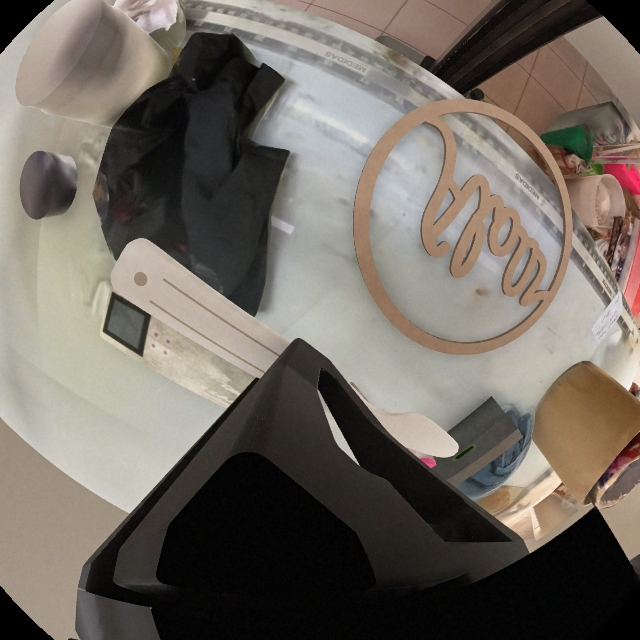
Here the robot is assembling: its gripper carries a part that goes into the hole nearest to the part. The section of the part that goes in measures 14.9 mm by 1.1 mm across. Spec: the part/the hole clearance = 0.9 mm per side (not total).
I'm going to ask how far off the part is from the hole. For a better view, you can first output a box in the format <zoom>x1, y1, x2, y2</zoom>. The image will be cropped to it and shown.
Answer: <zoom>420, 420, 520, 520</zoom>
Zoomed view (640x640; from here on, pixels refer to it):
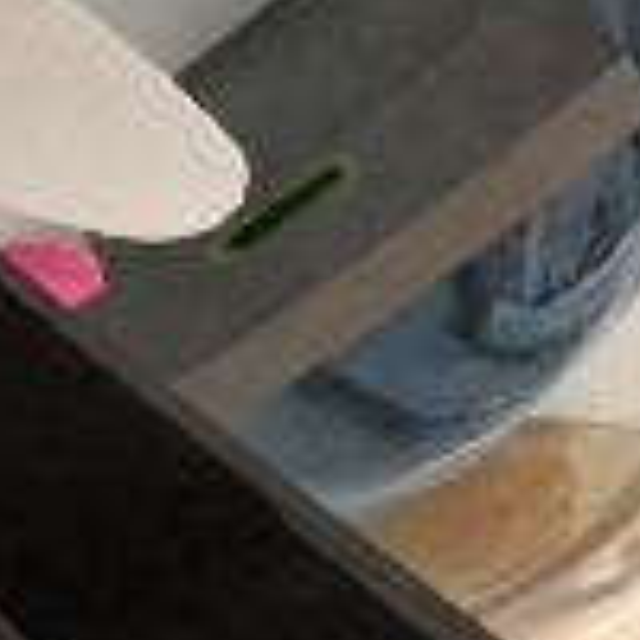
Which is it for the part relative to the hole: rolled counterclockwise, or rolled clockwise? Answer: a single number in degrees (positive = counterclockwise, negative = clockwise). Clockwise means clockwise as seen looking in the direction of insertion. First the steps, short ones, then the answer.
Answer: Across its leading end, its midline runs from [199, 233] to [248, 191]
Matched to the hole, that would run from [197, 231] to [249, 194]
So it's rolled about 6° counterclockwise
Answer: 6
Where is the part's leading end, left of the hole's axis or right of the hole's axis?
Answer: right
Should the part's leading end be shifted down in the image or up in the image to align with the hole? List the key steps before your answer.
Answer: Leading end at [223, 212], hole at [283, 210]
Gap along the axis ≈ 34.4 mm
Pushed straight in, it lands at [324, 271]
Its miss has a component of 72.6 px down in the image
Scale that way ≈ 7.9 px/mm
Offset = 72.6 / 7.9 = 9.2 mm
Answer: up
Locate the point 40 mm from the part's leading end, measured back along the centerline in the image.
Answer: [56, 127]
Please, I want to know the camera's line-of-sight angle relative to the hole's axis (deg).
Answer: 23 degrees
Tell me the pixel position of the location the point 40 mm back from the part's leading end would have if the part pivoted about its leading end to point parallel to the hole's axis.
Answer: [57, 114]
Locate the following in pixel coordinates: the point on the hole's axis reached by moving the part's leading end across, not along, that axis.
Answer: [178, 143]
